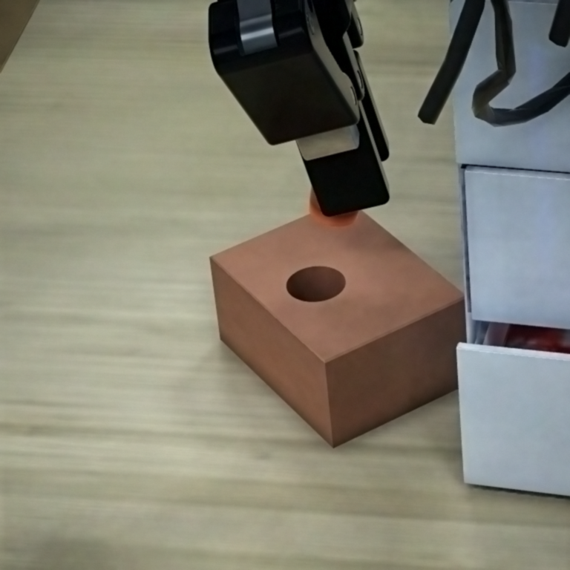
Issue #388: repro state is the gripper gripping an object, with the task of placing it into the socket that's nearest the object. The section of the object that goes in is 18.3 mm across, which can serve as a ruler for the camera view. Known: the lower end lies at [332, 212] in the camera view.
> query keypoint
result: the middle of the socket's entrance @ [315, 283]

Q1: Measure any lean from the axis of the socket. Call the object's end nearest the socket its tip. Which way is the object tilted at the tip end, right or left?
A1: Left
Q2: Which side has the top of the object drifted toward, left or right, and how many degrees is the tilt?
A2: Right, 15°
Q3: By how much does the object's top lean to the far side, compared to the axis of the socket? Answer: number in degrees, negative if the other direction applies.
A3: -1
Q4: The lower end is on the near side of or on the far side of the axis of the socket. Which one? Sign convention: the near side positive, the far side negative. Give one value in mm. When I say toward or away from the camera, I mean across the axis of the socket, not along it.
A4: -7.3
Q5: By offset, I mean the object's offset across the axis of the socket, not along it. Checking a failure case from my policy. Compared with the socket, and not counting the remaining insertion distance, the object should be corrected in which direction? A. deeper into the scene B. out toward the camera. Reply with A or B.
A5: B
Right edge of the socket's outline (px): [345, 281]
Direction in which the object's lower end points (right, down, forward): [-0.17, 0.79, 0.59]
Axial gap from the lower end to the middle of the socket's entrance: 21.7 mm
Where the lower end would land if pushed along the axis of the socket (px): [337, 268]
